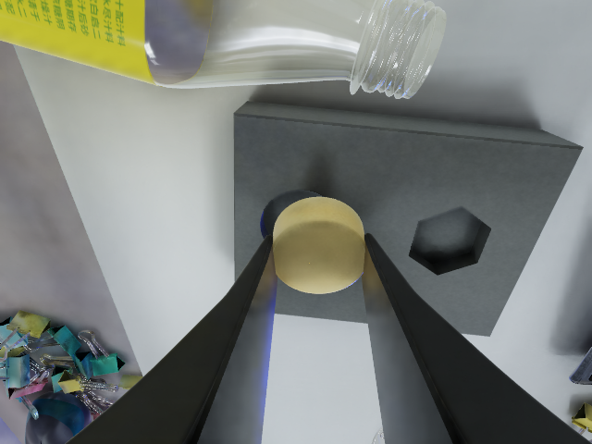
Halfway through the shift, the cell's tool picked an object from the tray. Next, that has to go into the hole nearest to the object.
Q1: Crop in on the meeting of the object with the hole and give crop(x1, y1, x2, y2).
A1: crop(220, 110, 440, 330)
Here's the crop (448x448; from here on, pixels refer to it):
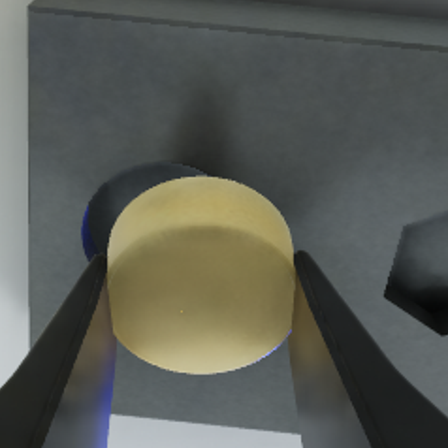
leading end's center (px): (199,253)
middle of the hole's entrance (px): (163,238)
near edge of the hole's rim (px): (167,162)
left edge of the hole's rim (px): (81,233)
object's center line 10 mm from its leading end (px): (200,291)
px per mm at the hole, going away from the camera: 4.3
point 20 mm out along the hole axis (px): (157,294)
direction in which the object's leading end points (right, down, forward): [0.04, -0.58, 0.82]
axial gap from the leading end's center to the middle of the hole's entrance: 17 mm
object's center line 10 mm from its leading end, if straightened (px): (199,285)
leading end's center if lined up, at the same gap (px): (158,284)
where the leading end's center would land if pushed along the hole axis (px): (200,210)
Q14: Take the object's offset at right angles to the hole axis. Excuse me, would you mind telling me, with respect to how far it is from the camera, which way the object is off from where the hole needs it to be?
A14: Too near the camera
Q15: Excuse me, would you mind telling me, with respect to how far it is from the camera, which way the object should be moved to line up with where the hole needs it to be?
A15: Farther from the camera
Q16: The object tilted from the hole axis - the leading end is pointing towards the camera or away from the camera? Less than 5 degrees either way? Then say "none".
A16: towards
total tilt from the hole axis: 7 degrees
